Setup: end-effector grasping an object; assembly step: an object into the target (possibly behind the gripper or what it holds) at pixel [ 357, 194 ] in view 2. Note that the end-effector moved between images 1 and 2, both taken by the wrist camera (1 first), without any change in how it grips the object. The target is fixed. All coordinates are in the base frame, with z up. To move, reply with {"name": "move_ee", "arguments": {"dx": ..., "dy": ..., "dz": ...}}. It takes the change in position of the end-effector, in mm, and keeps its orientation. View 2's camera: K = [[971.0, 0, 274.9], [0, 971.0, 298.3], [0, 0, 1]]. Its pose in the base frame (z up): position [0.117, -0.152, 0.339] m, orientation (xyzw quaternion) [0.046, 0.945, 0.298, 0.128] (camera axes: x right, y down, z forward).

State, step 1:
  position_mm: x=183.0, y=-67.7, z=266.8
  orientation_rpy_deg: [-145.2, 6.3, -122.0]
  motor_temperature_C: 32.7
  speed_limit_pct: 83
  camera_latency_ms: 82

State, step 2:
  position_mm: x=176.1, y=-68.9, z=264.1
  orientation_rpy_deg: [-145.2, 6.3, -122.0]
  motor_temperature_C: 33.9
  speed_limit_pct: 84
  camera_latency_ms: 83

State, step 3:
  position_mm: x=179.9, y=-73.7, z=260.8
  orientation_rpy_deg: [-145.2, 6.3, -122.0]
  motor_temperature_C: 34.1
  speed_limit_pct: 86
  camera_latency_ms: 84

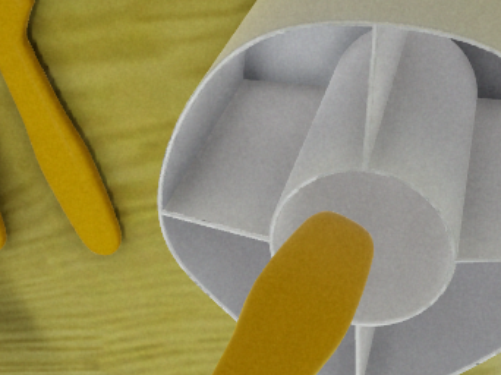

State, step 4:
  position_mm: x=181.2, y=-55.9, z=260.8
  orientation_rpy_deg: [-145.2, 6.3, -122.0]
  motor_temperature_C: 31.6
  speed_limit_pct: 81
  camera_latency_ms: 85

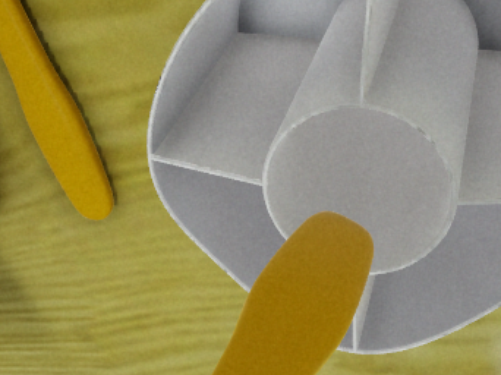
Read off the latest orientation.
[-145.2, 6.3, -122.0]
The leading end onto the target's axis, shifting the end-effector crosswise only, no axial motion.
{"name": "move_ee", "arguments": {"dx": -0.2, "dy": 0.2, "dz": 0.0}}
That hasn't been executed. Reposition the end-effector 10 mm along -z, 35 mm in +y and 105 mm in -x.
{"name": "move_ee", "arguments": {"dx": -105.0, "dy": 35.0, "dz": -10.0}}
